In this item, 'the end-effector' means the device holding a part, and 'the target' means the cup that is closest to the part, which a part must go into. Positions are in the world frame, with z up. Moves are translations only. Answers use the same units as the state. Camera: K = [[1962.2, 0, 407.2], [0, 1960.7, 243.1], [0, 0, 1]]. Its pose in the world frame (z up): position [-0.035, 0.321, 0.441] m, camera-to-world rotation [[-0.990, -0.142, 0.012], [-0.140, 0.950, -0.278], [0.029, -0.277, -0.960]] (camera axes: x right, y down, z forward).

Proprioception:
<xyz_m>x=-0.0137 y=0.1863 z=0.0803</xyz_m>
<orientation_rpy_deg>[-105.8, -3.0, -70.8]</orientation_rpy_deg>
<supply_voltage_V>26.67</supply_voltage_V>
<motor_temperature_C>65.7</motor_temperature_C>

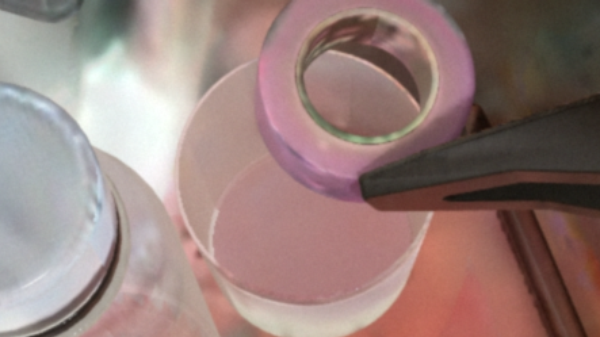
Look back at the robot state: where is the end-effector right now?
x=-0.0137 y=0.1863 z=0.0803

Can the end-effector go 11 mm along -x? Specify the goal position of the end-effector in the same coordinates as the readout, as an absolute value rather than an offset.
x=-0.0247 y=0.1863 z=0.0803
